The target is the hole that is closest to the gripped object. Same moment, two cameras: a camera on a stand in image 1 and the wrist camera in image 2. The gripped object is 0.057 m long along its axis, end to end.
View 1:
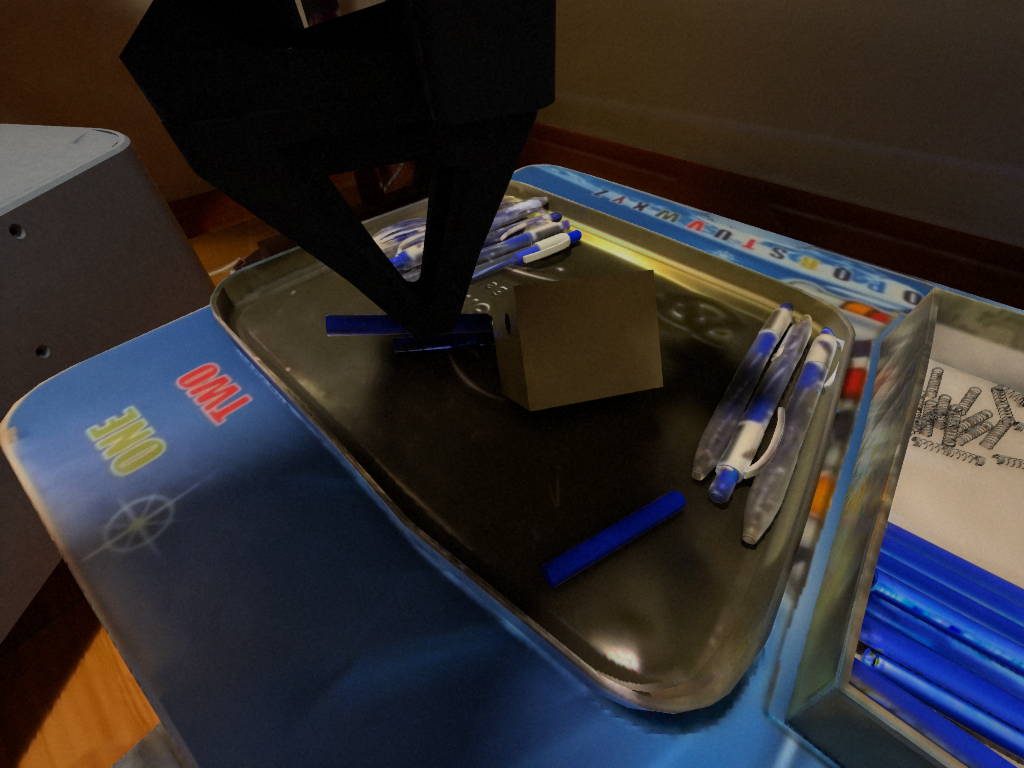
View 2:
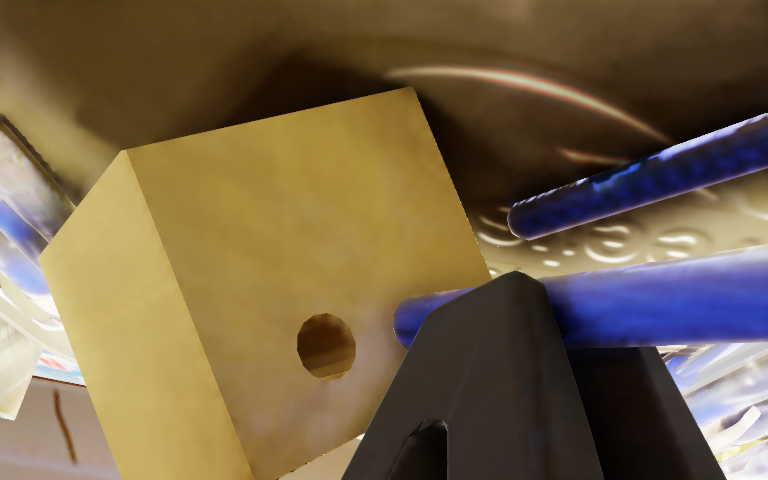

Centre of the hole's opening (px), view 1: (507, 323)
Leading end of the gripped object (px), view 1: (491, 322)
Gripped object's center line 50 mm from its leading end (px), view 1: (348, 325)
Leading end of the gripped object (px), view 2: (409, 324)
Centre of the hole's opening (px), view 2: (327, 346)
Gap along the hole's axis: 3.8 mm
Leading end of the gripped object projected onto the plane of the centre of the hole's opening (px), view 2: (392, 329)
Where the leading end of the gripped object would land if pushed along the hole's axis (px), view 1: (501, 321)
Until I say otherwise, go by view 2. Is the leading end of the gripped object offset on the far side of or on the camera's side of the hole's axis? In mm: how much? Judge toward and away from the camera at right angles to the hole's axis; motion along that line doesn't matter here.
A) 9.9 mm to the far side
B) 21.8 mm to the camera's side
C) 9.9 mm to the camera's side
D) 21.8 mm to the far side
A
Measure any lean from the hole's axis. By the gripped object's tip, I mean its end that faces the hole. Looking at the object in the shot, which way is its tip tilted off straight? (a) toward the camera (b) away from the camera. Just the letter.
b
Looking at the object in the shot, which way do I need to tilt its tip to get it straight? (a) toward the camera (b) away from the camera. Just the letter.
a
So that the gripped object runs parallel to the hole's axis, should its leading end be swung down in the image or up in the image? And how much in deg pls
Down, 6.5°
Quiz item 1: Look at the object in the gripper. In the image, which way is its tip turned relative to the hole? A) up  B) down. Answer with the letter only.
A
